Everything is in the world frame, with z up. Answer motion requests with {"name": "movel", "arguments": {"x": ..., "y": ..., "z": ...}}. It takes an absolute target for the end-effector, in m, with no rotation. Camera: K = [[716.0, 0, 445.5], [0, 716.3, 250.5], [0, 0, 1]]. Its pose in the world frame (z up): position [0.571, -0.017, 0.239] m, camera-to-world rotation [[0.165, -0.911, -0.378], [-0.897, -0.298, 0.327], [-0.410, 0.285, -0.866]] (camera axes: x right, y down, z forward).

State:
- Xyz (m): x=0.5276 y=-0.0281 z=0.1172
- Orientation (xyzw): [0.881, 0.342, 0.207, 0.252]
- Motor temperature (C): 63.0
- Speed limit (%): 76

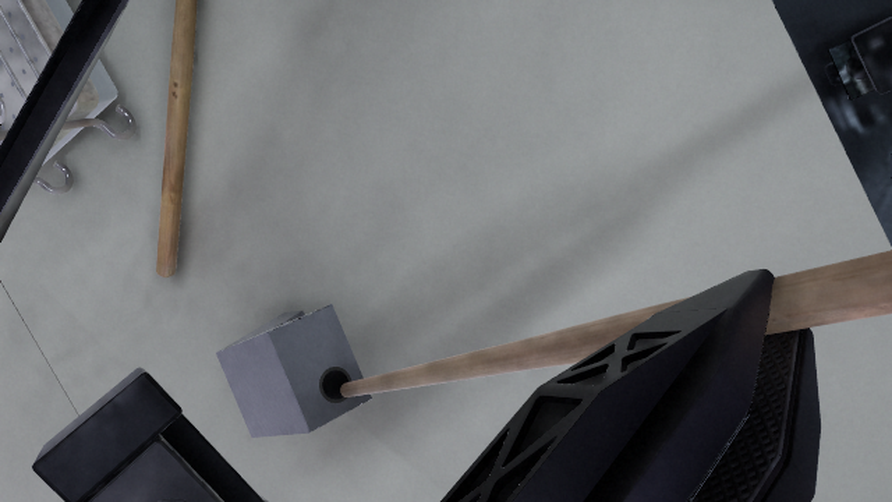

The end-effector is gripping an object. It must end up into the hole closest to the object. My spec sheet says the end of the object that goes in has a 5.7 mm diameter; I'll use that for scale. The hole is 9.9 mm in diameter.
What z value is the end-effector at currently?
0.1172
